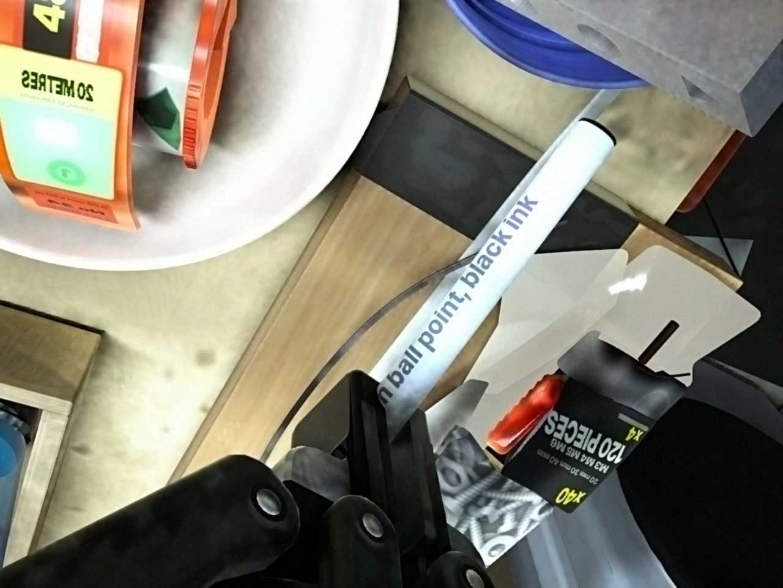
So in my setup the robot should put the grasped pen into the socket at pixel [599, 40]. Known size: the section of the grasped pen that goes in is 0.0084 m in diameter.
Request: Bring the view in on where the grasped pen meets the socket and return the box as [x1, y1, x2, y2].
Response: [463, 0, 783, 320]
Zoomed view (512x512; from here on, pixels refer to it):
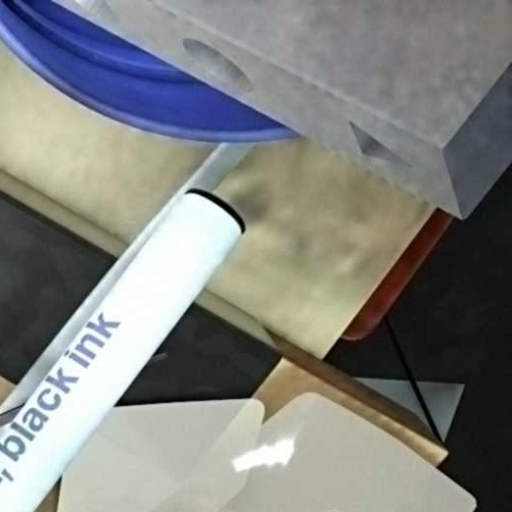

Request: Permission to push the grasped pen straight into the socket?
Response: Not yet. Tilt the grasped pen's tail end 6° further from the camera, pivoting on its leading end. Shift the grasped pen 10 mm to the left and 10 mm further from the camera. Then guide it straight in.
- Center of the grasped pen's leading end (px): [218, 207]
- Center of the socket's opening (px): [217, 65]
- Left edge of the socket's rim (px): [182, 40]
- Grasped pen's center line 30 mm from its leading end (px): [62, 413]

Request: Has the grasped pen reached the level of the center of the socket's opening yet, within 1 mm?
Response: No
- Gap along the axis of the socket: 15 mm
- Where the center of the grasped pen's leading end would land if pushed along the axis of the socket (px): [302, 96]
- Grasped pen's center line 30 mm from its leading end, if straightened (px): [62, 413]
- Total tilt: 6°
